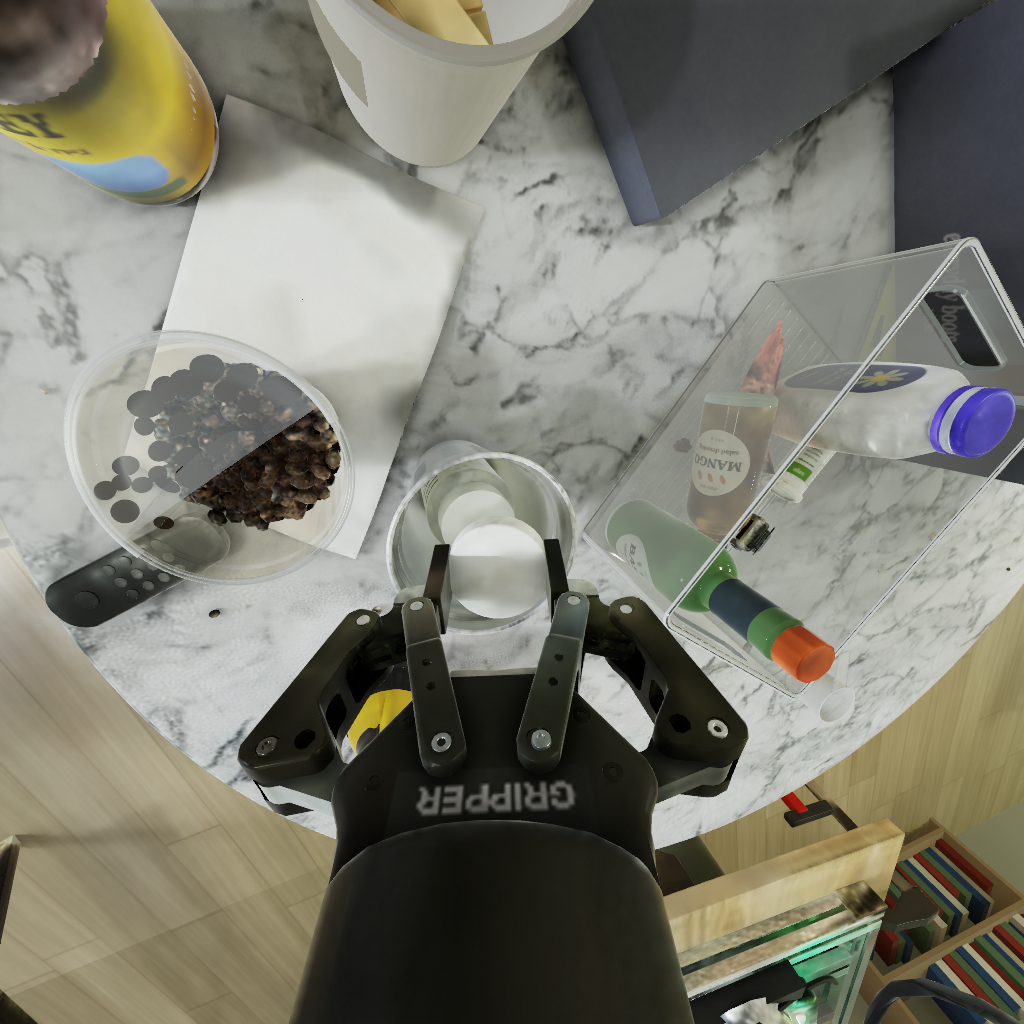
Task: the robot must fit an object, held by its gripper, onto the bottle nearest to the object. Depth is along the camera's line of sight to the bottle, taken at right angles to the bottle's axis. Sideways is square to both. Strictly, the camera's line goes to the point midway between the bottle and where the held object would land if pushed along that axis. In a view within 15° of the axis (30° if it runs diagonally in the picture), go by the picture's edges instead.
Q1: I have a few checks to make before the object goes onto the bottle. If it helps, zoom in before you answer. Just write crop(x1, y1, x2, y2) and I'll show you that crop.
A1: crop(410, 420, 610, 620)
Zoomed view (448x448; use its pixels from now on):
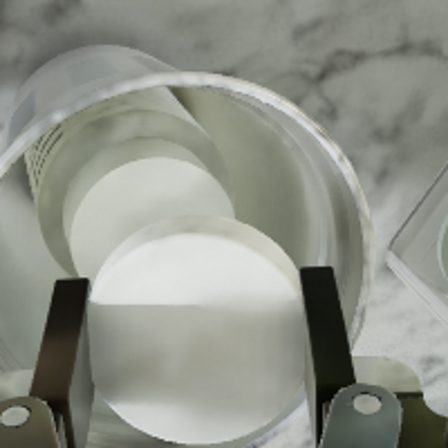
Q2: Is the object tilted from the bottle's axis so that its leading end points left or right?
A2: right
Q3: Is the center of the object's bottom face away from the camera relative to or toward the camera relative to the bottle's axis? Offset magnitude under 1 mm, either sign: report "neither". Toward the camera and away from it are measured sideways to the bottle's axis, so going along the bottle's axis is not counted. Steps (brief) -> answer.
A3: Leading end at (199, 318), bottle at (155, 238)
Gap along the axis ≈ 33.5 mm
Pushed straight on, it lands at (168, 258)
Its miss has a component of 24.1 px away from the camera
Scale that way ≈ 3.73 px/mm
Offset = 24.1 / 3.73 = 6.5 mm
Answer: away
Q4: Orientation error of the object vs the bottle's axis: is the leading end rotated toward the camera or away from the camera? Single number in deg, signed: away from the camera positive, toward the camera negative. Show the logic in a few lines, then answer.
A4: Leading end at (199, 318)
10 mm back along its center line: (197, 338)
If it were straight, that would be at (210, 339)
The difference has a component of 6.6 px toward the camera
At about 4.25 px/mm, that's 6.6 / 4.25 = 1.6 mm
Its tail end leans asin(1.6 / 10) = 9° that way, so its leading end points away from the camera
Answer: 9
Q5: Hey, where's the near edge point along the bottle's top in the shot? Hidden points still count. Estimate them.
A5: (118, 166)
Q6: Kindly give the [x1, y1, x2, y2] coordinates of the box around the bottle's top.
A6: [71, 158, 235, 313]
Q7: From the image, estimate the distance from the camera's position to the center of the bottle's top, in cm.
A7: 23.6 cm
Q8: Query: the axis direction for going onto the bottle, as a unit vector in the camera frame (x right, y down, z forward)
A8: [-0.25, -0.33, 0.91]
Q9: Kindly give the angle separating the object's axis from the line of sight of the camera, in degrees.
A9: 24
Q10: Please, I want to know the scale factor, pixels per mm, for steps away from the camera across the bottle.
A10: 3.8
